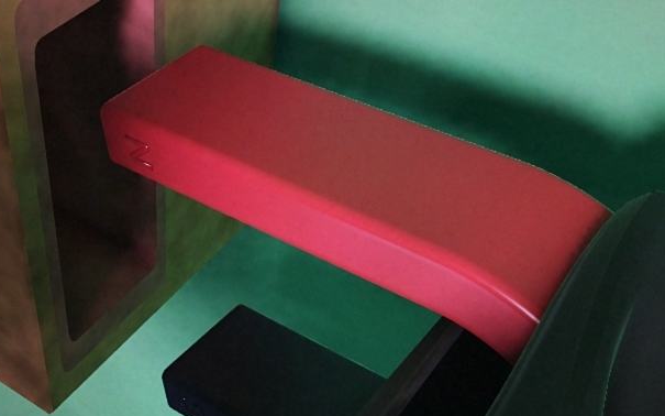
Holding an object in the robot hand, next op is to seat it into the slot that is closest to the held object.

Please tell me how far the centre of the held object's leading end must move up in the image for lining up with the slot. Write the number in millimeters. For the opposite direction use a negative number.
3

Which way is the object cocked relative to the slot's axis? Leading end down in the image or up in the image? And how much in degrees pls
3.3° down

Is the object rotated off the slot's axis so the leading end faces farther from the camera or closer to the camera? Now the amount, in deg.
12.1° farther

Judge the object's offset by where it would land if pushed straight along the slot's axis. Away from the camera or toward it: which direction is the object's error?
Away from the camera.

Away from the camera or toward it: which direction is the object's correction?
Toward the camera.

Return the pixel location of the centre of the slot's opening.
(107, 176)

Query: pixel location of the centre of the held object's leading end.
(182, 240)

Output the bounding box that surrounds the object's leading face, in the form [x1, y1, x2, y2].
[95, 40, 243, 407]

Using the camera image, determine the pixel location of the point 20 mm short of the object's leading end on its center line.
(284, 290)

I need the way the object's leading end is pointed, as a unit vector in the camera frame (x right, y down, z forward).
[-0.81, -0.37, 0.45]

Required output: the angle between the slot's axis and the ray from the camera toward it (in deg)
60.5

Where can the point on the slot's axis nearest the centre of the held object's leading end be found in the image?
(168, 212)

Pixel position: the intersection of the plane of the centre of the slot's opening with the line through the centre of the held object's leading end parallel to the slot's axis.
(123, 206)
